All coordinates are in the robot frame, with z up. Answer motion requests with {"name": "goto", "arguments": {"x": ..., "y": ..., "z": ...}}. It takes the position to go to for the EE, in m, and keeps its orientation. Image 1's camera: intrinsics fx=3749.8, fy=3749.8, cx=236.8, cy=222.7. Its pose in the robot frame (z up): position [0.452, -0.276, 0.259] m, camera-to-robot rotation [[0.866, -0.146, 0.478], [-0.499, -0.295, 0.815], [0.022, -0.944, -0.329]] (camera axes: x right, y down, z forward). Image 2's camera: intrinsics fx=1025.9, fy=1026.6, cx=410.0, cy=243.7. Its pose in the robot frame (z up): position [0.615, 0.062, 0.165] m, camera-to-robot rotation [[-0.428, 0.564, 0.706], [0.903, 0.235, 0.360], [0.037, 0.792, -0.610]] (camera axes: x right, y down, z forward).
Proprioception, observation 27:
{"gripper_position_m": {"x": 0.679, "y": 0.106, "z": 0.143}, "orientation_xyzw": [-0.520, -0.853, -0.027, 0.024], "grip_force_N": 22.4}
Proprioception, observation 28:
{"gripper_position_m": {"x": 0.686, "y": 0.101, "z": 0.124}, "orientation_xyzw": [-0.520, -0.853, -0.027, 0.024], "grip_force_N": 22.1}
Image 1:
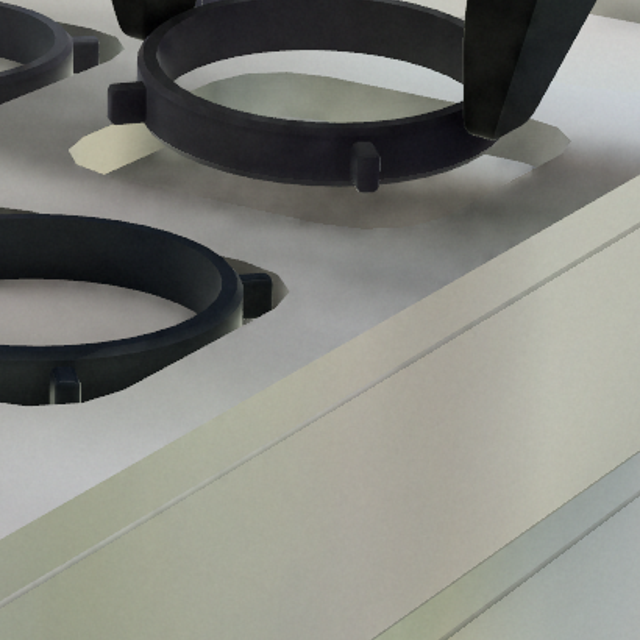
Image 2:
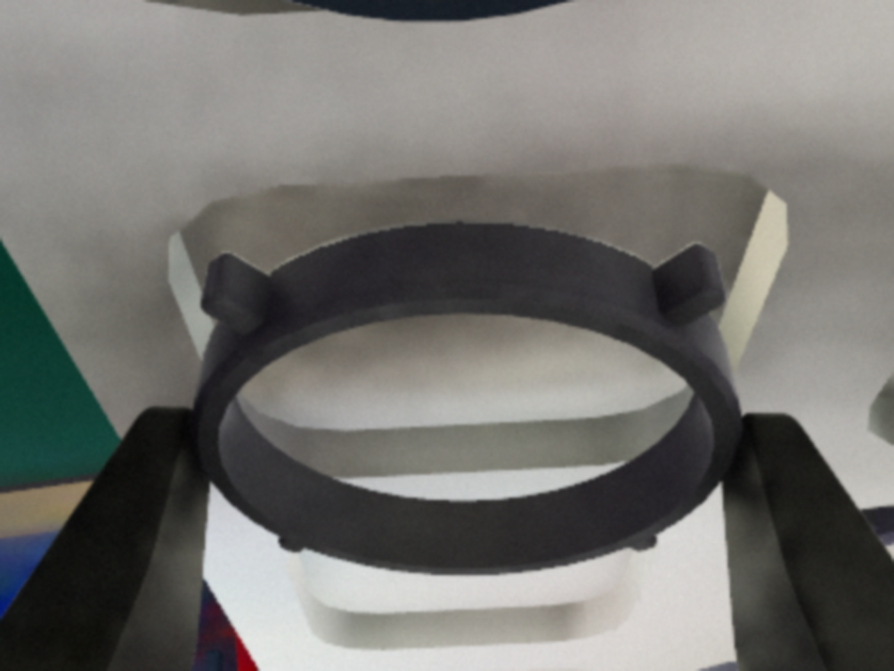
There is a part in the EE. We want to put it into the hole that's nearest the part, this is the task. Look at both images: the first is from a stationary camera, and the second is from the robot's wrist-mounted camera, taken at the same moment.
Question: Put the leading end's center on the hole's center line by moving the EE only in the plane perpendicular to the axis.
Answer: {"name": "goto", "arguments": {"x": 0.688, "y": 0.104, "z": 0.124}}
